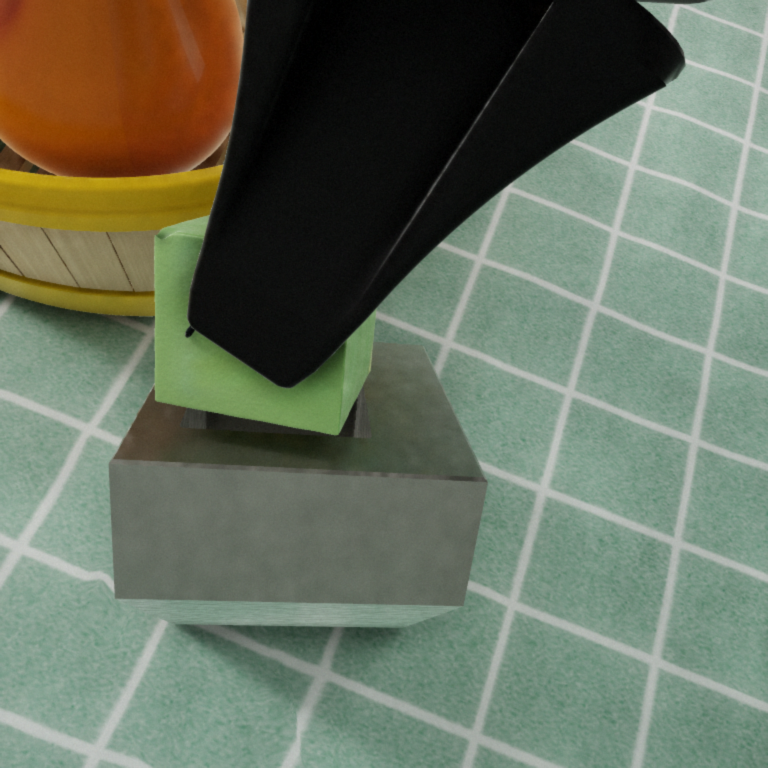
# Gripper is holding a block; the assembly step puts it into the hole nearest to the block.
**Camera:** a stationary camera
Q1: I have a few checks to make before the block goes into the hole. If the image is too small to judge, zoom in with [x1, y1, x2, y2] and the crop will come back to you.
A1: [10, 210, 430, 630]
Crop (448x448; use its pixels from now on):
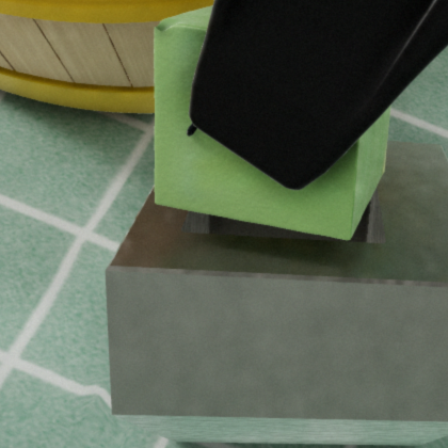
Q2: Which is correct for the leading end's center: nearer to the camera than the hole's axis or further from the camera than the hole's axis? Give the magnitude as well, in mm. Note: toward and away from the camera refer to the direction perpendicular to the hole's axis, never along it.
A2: Nearer, 10.3 mm
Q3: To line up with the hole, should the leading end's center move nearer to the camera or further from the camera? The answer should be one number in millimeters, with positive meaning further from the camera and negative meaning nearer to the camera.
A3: +10.3
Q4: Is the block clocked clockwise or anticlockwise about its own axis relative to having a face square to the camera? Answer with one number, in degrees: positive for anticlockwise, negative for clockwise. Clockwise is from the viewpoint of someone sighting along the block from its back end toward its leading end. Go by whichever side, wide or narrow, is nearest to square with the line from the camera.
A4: -15
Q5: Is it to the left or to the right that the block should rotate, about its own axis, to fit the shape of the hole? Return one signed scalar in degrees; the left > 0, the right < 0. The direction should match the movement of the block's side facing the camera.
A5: -14
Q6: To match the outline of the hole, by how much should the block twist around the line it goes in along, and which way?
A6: Anticlockwise, 14°.
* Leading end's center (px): (281, 190)
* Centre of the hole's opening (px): (290, 196)
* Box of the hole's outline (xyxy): [179, 158, 387, 243]
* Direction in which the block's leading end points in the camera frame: [-0.12, 0.93, 0.35]
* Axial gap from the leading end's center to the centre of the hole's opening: 5.8 mm
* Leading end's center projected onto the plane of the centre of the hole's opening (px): (279, 217)
